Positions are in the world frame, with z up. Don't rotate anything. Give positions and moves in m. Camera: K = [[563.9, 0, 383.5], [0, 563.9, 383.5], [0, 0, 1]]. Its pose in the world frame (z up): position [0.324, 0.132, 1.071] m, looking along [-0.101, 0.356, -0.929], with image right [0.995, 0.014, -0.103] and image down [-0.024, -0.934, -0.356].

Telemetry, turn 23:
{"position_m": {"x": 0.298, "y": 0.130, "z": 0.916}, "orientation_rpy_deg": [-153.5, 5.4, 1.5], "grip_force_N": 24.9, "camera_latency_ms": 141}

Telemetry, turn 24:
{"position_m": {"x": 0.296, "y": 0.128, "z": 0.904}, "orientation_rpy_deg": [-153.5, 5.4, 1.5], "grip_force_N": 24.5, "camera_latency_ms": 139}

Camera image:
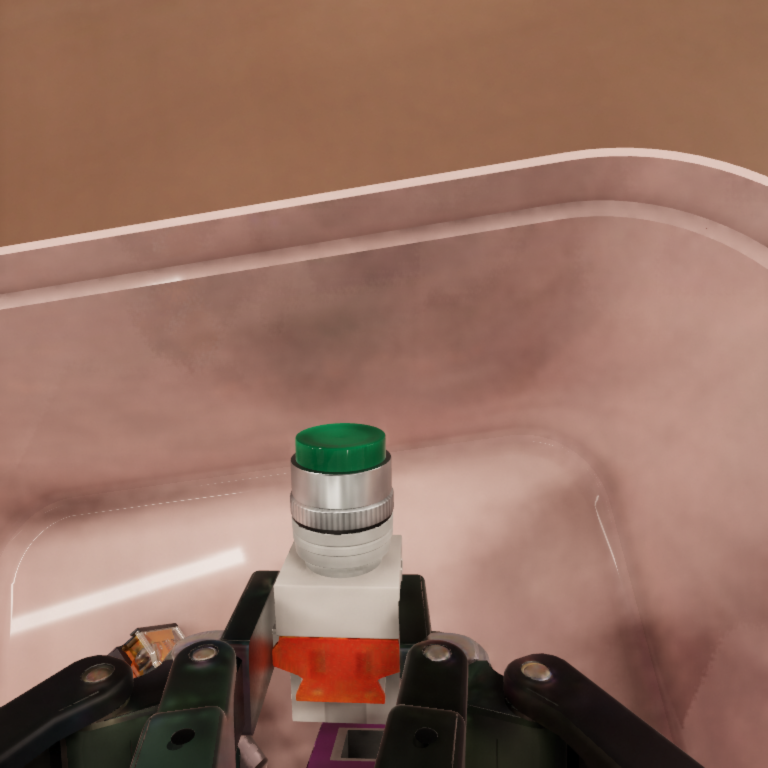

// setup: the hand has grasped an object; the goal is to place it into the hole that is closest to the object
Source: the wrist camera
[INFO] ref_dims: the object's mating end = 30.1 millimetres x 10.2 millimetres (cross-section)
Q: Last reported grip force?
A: 24.5 N
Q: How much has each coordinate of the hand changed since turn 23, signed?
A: {"x": -0.002, "y": -0.002, "z": -0.012}
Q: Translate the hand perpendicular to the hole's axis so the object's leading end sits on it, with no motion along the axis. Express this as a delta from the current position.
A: {"x": 0.015, "y": 0.001, "z": -0.004}
